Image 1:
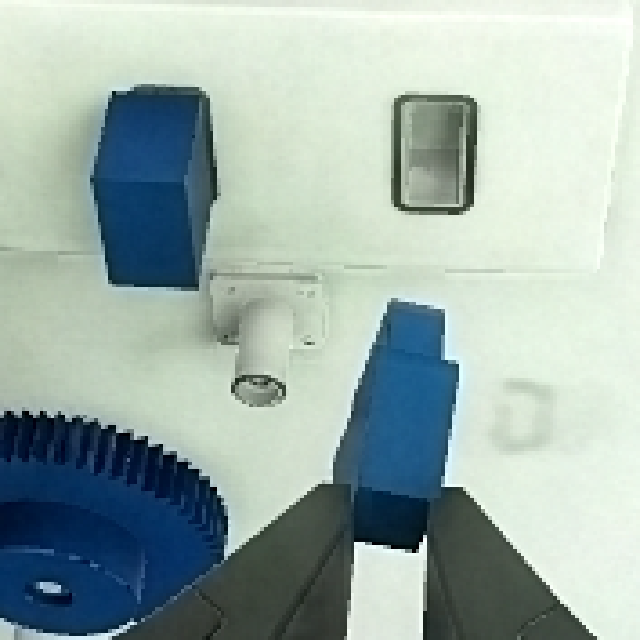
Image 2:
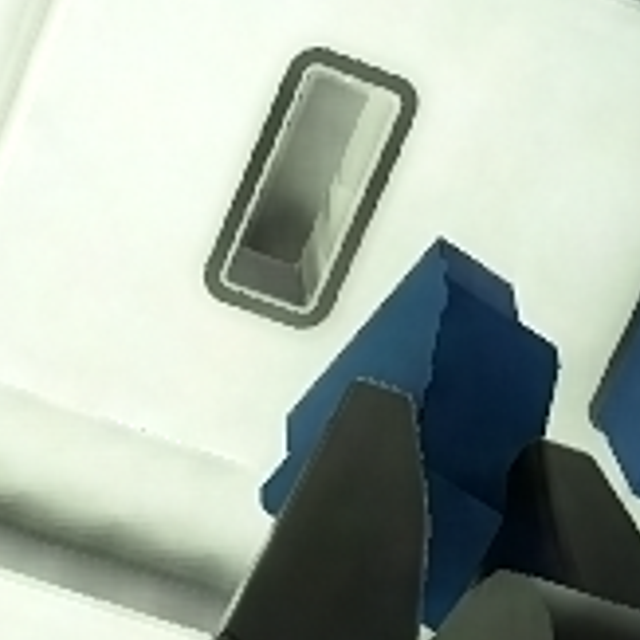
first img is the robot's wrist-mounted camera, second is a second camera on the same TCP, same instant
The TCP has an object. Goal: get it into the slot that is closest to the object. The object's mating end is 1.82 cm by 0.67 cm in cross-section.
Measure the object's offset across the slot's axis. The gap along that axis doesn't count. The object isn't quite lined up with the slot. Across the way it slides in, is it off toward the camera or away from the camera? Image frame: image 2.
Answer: away
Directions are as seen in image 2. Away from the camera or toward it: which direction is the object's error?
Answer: Away from the camera.
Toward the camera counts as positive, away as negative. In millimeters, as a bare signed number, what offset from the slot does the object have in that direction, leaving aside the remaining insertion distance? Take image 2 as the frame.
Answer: -2
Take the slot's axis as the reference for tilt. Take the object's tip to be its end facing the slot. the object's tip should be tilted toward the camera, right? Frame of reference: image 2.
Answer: no
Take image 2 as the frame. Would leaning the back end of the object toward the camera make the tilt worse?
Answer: No
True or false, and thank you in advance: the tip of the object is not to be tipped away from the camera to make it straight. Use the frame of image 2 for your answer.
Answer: False
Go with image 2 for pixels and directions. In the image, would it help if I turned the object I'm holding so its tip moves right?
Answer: No
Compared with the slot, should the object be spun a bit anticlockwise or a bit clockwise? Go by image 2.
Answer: anticlockwise
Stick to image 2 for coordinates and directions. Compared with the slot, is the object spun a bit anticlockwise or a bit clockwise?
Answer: clockwise
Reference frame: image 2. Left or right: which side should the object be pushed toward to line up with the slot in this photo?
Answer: left
